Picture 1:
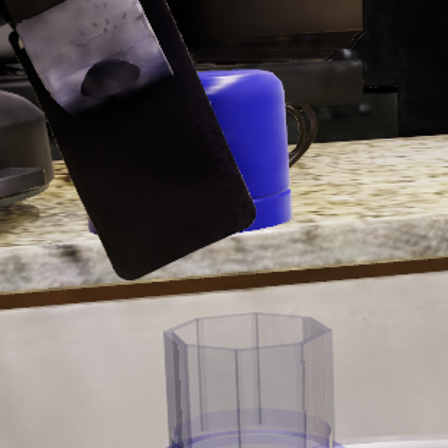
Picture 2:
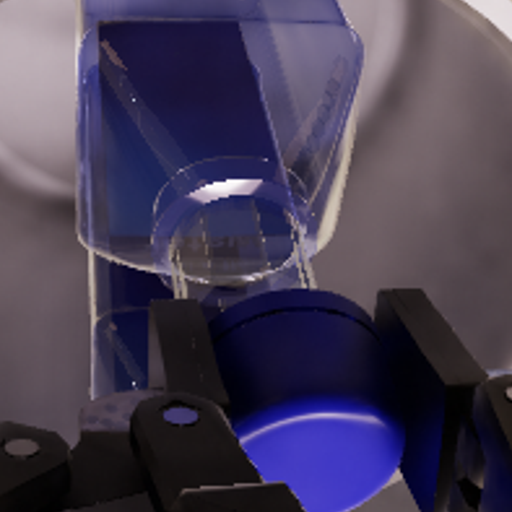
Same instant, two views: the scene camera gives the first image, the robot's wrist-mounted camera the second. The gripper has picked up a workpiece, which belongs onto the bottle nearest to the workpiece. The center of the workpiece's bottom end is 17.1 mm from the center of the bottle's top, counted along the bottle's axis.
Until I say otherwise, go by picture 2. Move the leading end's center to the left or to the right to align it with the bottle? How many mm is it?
left, 4.4 mm
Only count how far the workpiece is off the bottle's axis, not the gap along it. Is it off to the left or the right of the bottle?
right
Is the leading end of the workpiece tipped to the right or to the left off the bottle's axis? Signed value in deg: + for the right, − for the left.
0
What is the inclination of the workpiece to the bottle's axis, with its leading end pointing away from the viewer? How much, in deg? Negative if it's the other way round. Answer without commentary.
1
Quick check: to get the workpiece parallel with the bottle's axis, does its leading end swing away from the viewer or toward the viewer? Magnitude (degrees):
toward, 1°
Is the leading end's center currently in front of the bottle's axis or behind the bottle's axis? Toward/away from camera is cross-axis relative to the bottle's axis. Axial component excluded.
in front
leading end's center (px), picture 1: (190, 222)
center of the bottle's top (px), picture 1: (247, 330)
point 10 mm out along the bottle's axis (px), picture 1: (244, 267)
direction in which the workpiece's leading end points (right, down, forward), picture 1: [0.07, 0.98, 0.18]
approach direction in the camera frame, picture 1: [0.05, 0.98, 0.18]
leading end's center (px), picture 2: (284, 362)
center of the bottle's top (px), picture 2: (250, 324)
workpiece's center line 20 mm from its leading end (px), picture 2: (304, 458)
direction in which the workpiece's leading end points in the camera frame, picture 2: [-0.03, -0.56, 0.83]
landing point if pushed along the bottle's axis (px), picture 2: (268, 290)
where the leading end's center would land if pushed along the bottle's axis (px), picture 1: (195, 329)
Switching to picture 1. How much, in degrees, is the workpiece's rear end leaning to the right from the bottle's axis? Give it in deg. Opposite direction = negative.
-1
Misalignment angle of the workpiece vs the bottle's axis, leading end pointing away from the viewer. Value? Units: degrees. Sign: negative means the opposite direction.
0
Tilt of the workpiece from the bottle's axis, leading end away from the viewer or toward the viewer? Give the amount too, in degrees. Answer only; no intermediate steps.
0°
